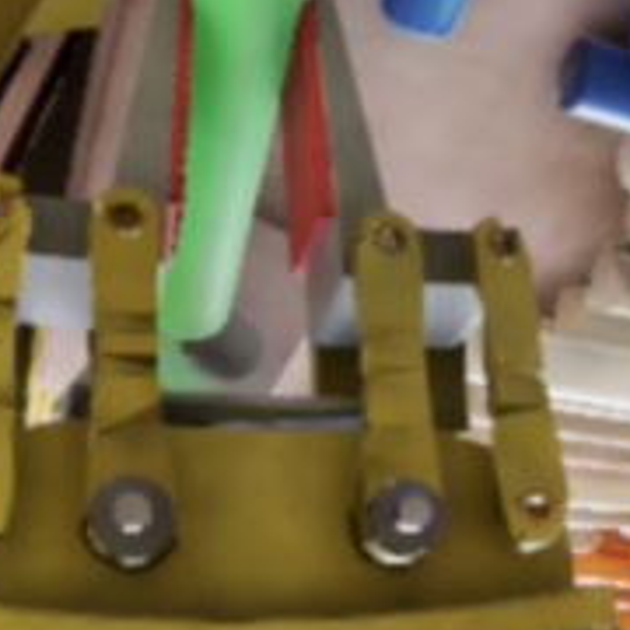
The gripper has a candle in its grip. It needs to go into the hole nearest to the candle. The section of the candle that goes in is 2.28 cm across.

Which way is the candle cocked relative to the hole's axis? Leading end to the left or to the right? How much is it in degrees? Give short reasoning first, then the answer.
Leading end at (188, 309)
50 mm back along its center line: (211, 182)
If it were straight, that would be at (229, 191)
The difference has a component of 20.7 px to the left
At about 4.06 px/mm, that's 20.7 / 4.06 = 5.1 mm
Its rear end leans asin(5.1 / 50) = 6° that way, so its leading end points to the right
=> right, 6 deg
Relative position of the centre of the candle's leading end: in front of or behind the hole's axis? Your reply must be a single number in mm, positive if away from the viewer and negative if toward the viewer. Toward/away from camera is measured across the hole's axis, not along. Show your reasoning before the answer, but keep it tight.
Leading end at (188, 309), hole at (221, 342)
Gap along the axis ≈ 16.1 mm
Pushed straight in, it lands at (177, 339)
Its miss has a component of 12.9 px toward the viewer
Scale that way ≈ 2.61 px/mm
Offset = 12.9 / 2.61 = 4.9 mm
=> -4.9
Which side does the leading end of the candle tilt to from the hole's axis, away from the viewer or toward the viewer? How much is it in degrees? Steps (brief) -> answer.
Leading end at (188, 309)
50 mm back along its center line: (211, 182)
If it were straight, that would be at (229, 191)
The difference has a component of 2.2 px away from the viewer
At about 2.79 px/mm, that's 2.2 / 2.79 = 0.8 mm
Its rear end leans asin(0.8 / 50) = 1° that way, so its leading end points toward the viewer
=> toward, 1 deg
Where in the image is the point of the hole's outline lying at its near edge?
(209, 376)
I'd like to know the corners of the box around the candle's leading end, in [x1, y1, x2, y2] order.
[149, 279, 227, 341]
